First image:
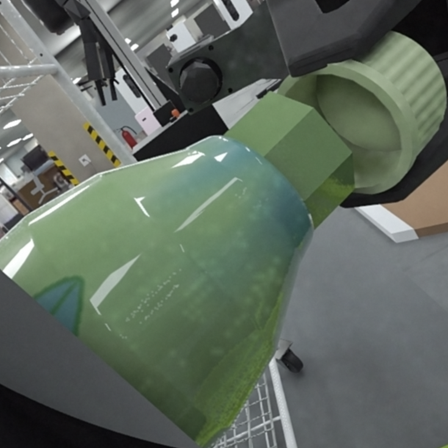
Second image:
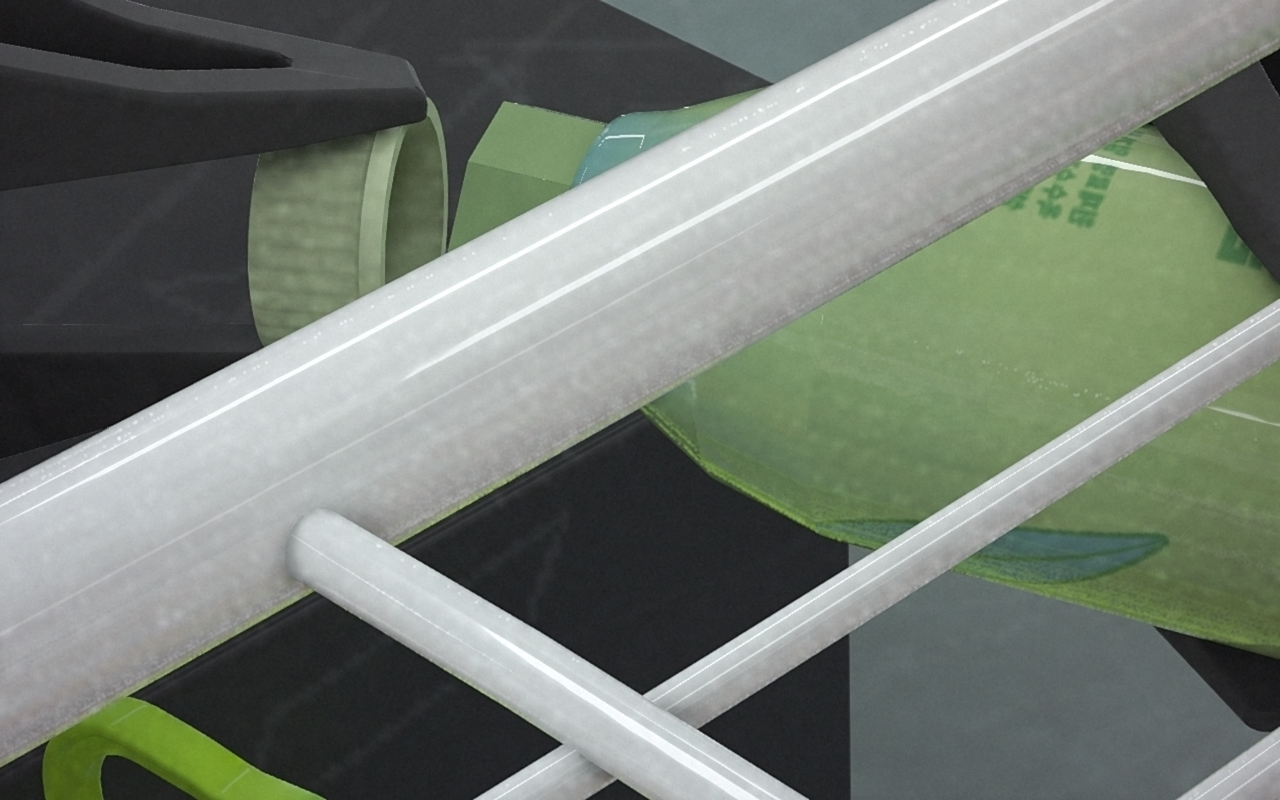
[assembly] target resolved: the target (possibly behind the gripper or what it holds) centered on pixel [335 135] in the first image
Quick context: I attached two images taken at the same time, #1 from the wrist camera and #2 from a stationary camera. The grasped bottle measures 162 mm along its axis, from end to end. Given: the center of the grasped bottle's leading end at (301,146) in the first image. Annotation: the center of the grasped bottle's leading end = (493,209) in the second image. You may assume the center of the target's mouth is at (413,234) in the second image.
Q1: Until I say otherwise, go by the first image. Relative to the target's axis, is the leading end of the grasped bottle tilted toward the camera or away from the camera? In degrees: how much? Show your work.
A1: If it were straight, the grasped bottle would be seen about 52° from end-on
It's seen about 64° from end-on
Its tail end leans 64 - 52 = 12° away from the camera, so its leading end points toward the camera
Final answer: 12° toward
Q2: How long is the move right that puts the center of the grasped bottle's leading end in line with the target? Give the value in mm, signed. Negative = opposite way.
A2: 3.5
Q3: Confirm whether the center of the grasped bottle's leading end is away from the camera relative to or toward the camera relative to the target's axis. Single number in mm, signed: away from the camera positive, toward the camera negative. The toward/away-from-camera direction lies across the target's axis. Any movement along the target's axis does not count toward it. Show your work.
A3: The first image: leading end at (301,146), target at (335,135)
The second image: leading end at (493,209), target at (413,234)
Let g be the gap along the axis, d the offset away from the first image's camera, and s the offset to the right in the first image
s ≈ -3.5 mm
In the first image it looks 5.7 mm out along the axis: 0.75 g + 0.67 d + 0.02 s = 5.7
In the second image it looks 8.9 mm out along the axis: 0.97 g - 0.13 d + 0.19 s = 8.9
Solving: g = 9.6 mm, d = -2.1 mm
Final answer: -2.1
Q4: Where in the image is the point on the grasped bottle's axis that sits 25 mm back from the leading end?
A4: (215,232)
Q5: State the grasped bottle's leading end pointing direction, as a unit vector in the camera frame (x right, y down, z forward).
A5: [0.71, -0.70, 0.11]
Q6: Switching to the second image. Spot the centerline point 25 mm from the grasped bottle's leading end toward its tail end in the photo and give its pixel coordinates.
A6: (696,260)
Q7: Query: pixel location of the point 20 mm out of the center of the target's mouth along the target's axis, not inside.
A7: (583,248)
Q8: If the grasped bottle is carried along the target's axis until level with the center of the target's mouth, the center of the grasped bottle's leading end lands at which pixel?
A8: (412,203)
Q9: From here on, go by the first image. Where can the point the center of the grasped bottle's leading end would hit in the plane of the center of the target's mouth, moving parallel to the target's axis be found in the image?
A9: (328,118)
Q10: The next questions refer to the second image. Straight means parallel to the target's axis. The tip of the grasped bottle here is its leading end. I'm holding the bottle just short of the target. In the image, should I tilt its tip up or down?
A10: Down
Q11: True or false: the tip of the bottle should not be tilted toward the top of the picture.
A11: True
